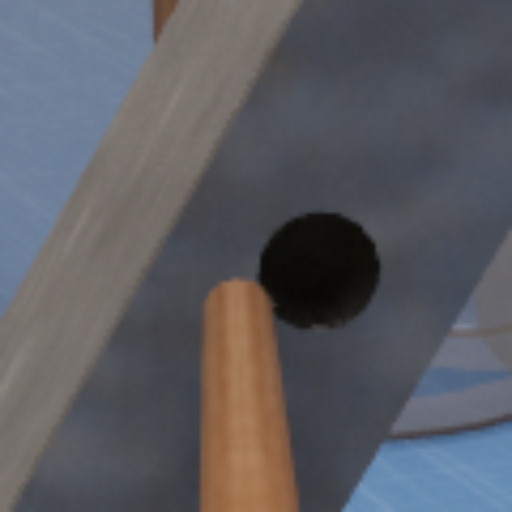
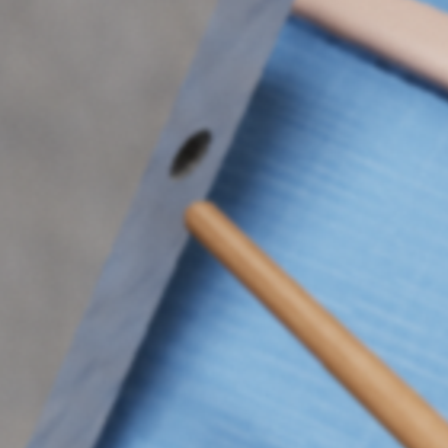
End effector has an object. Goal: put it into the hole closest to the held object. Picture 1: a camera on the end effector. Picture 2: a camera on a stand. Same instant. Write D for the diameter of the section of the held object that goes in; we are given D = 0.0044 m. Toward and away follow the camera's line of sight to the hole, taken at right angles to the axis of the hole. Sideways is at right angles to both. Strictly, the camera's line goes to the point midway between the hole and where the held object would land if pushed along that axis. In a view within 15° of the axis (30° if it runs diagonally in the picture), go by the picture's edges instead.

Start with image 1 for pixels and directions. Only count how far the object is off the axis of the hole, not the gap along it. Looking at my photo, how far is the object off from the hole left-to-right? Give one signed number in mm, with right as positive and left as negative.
-4.7 mm
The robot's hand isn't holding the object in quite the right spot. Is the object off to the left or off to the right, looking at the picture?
It's off to the left.
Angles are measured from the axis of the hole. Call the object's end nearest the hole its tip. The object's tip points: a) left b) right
b
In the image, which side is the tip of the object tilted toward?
Right
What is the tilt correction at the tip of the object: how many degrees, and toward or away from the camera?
3° away from the camera
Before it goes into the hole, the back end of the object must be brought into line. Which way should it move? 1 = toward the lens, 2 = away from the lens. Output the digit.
1
